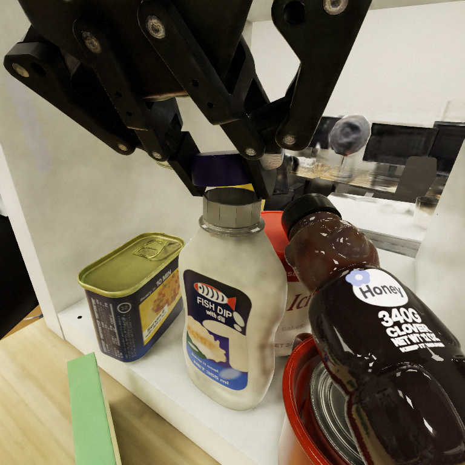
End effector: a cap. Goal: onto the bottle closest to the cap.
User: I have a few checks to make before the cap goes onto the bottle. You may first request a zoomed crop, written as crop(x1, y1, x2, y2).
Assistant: crop(180, 120, 320, 260)
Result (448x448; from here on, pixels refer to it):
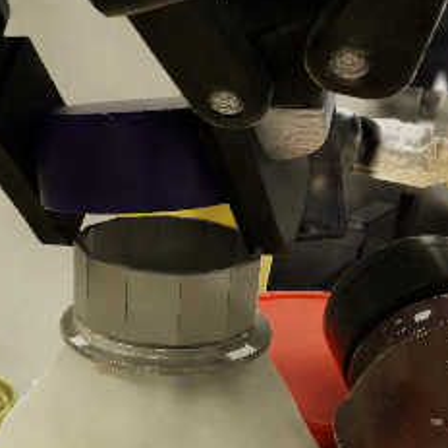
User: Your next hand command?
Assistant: Tilt the cap's top 6° right and 6° closer to the camera, pivoting on its leading end. Move the cap 4.3 mm right and 7.3 mm closer to the camera. Then push it straight on.
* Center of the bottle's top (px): [170, 241]
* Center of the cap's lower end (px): [149, 197]
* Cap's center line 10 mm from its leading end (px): [146, 142]
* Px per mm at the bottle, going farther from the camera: 1.7
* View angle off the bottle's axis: 72°
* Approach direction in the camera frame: [-0.05, 0.90, 0.44]
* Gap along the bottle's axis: 6.2 mm
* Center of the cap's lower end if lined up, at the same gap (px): [172, 208]
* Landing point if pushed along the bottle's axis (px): [148, 228]
